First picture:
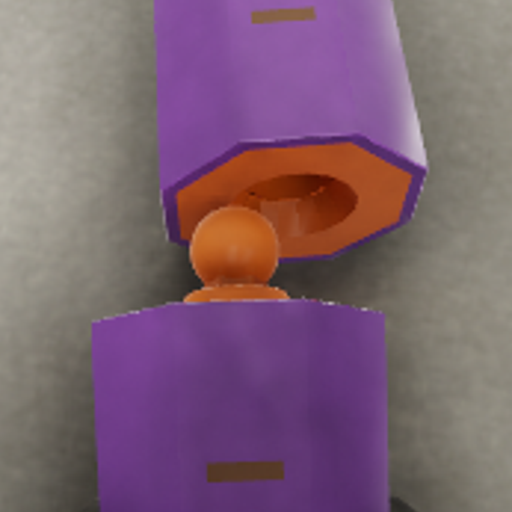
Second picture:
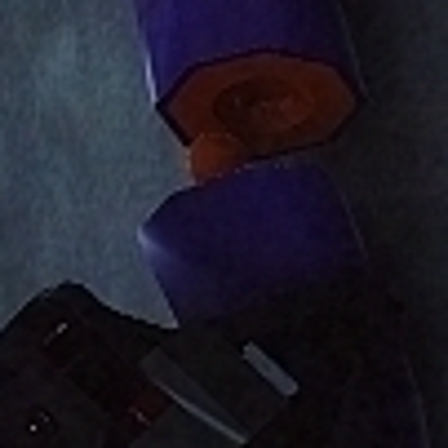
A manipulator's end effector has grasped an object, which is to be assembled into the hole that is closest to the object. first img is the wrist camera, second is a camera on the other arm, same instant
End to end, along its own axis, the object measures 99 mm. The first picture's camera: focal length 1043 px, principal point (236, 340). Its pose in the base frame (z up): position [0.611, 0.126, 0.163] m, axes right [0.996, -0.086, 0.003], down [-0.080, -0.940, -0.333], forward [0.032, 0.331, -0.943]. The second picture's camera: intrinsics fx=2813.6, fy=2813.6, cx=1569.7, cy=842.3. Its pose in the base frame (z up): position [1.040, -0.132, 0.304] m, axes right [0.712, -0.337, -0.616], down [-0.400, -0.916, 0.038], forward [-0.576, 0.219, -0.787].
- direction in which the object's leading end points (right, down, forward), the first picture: [-0.03, -0.99, 0.15]
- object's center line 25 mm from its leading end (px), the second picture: (261, 260)
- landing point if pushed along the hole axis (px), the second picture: (204, 121)
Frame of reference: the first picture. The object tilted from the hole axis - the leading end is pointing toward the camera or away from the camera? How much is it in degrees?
toward, 12°
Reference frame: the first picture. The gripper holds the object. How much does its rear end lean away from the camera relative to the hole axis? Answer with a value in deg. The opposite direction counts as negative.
12
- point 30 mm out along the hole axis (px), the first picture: (318, 425)
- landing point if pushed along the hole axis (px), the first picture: (231, 184)
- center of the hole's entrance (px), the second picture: (262, 104)
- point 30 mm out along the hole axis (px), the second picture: (298, 246)
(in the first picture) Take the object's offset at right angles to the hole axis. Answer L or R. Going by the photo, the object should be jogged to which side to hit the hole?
R
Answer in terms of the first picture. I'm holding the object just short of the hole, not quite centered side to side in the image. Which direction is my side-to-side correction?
Rightward.
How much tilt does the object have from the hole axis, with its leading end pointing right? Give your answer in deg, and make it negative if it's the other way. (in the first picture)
4
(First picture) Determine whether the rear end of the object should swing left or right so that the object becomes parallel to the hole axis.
right
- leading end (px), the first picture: (233, 207)
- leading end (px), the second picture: (208, 137)
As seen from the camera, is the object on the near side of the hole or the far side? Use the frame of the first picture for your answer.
near
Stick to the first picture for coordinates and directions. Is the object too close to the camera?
Yes.
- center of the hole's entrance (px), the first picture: (292, 206)
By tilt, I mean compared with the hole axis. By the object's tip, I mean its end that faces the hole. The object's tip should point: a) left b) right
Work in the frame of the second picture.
b
